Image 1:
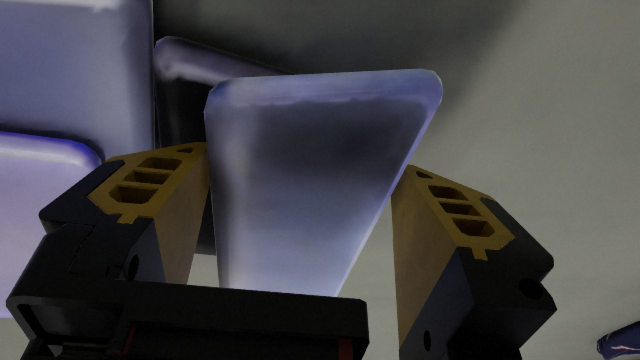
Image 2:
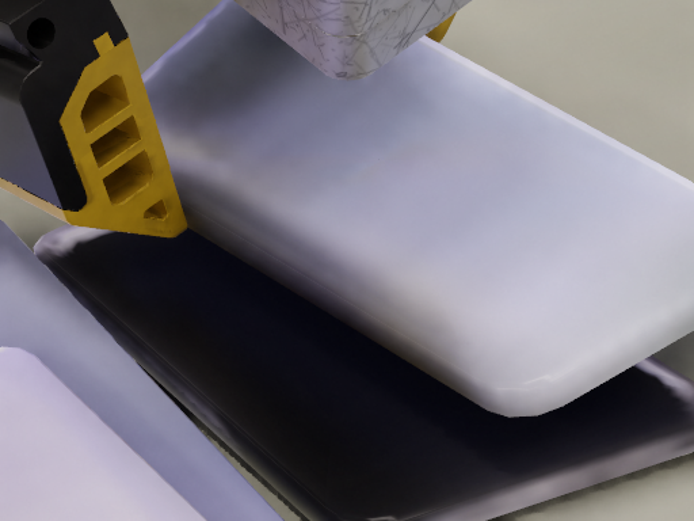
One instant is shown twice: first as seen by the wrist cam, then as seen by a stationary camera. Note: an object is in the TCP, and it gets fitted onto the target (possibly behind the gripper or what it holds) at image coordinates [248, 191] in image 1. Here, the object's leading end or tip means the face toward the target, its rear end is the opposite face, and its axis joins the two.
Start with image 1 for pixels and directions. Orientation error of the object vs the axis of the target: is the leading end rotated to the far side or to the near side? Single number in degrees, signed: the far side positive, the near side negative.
3

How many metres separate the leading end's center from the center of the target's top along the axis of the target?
0.019 m

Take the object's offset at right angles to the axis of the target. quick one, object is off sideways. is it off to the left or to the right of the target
to the right

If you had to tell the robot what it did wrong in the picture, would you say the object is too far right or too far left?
I'd say it's too far right.

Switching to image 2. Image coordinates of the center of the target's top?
(346, 314)

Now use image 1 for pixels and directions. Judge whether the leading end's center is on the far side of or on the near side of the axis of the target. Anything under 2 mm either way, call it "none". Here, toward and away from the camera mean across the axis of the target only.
Near side

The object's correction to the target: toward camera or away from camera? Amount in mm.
Away from camera, 4 mm.

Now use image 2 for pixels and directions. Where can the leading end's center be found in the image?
(381, 195)

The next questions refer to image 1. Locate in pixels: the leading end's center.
(288, 217)

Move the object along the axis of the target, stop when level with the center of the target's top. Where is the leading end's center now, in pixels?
(284, 183)

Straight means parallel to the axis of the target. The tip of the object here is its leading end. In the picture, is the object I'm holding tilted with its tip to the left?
No

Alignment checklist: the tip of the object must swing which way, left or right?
left

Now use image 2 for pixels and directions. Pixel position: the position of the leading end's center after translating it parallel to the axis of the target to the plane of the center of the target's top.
(391, 270)

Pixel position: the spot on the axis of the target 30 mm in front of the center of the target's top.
(328, 192)

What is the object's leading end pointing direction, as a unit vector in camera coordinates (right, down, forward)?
[0.28, 0.75, 0.61]

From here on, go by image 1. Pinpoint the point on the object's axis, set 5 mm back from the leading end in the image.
(287, 226)

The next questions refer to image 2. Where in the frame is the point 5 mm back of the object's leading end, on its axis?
(374, 177)

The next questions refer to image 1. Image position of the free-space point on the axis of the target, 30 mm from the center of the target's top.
(251, 247)
